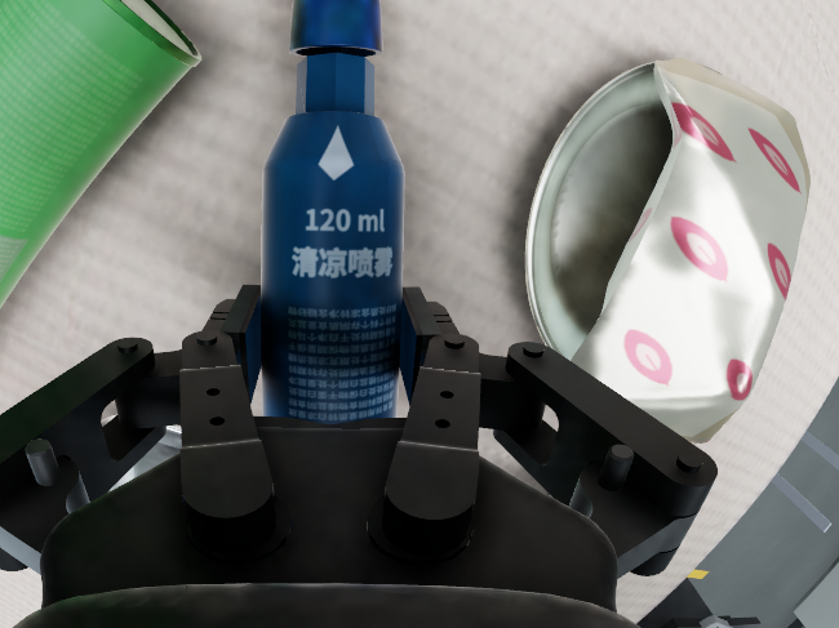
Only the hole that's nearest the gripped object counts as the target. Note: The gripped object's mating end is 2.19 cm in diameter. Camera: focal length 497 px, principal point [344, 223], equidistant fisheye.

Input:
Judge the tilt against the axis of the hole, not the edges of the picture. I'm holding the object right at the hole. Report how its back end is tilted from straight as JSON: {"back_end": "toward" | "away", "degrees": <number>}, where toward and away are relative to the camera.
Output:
{"back_end": "toward", "degrees": 11}
